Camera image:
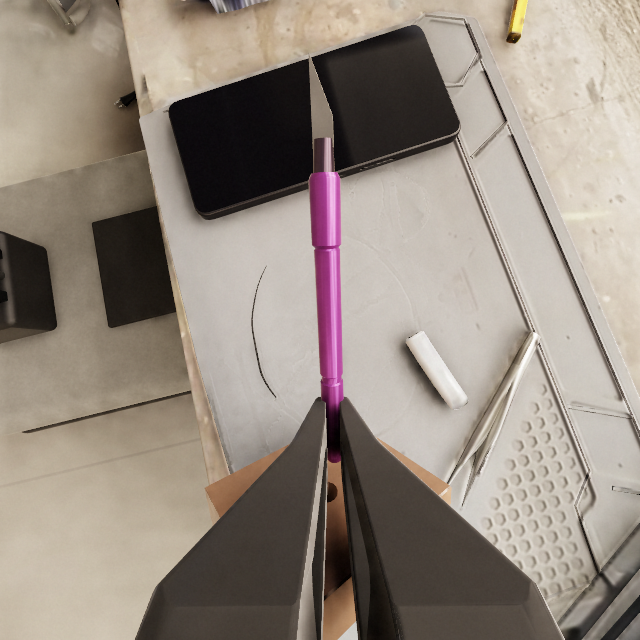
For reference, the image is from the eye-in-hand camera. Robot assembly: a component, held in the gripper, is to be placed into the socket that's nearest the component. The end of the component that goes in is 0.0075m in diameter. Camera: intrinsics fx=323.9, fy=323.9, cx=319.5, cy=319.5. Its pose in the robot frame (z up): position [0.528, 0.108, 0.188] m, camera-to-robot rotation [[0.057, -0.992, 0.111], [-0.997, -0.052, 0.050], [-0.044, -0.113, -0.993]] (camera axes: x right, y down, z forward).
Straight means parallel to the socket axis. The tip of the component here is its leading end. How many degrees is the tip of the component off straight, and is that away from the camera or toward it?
2°, away from the camera

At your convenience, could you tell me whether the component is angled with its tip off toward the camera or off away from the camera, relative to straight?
Away

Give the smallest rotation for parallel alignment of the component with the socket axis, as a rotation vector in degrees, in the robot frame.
[-1, 2, 1]

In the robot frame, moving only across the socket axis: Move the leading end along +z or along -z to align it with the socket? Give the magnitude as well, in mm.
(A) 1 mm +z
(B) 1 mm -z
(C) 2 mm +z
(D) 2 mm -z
C

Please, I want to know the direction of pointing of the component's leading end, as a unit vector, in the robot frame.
[-0.90, -0.08, -0.43]

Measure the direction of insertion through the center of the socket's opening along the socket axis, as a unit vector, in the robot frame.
[-0.91, -0.10, -0.41]

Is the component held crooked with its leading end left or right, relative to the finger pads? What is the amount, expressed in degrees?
1° right

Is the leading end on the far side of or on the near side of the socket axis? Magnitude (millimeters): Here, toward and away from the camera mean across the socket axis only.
2 mm to the far side
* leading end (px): [334, 457]
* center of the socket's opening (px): [324, 491]
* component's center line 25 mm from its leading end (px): [332, 397]
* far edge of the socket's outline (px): [324, 481]
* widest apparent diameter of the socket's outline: 27 px
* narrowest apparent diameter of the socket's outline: 21 px
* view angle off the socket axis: 45°
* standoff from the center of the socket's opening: 13 mm
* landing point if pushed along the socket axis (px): [336, 485]
